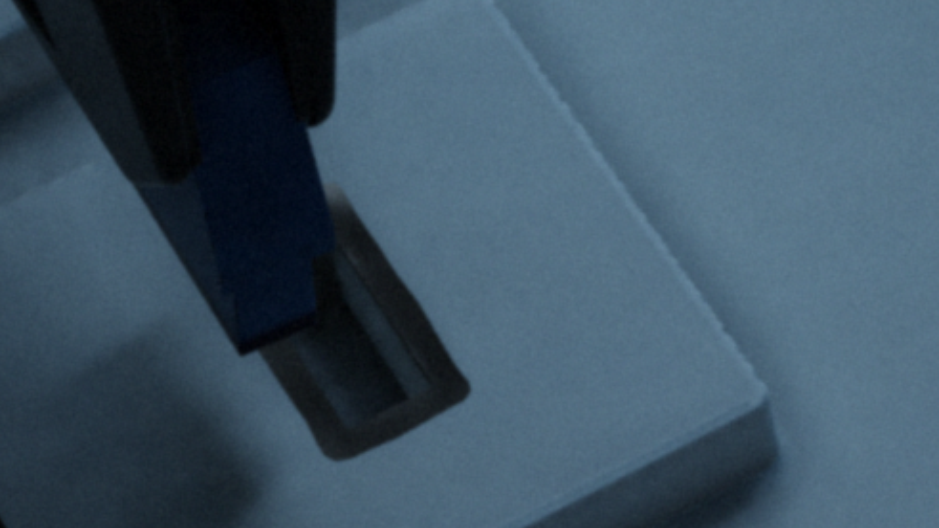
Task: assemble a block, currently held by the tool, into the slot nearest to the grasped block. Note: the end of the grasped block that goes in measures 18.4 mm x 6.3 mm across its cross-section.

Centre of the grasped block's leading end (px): (224, 253)
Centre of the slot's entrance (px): (334, 322)
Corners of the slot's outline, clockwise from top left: (235, 258), (322, 215), (434, 386), (346, 431)
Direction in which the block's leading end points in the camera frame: [0.00, 0.60, 0.80]
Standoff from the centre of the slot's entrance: 12.6 mm
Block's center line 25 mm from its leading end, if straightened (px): (159, 40)
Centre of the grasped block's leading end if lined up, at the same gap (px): (305, 221)
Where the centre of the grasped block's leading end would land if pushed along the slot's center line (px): (254, 353)
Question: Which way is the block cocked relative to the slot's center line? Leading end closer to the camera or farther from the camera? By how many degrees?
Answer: Farther, 2°
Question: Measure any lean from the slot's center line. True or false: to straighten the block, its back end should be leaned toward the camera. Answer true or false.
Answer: false
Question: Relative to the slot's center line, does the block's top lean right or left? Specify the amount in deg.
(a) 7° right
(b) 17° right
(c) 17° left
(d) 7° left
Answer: a
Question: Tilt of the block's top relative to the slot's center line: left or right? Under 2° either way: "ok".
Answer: Right
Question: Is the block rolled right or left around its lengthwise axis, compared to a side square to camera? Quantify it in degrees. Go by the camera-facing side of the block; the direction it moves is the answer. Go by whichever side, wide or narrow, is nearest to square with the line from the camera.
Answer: Right, 21°
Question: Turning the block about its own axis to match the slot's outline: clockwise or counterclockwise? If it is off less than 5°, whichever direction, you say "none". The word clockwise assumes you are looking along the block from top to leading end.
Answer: none
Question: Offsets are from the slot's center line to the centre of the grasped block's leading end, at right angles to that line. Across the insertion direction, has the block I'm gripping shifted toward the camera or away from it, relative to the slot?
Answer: It has shifted toward the camera.
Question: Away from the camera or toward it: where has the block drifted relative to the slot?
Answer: Toward it
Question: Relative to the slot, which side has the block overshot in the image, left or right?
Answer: Left
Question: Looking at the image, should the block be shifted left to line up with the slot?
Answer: No
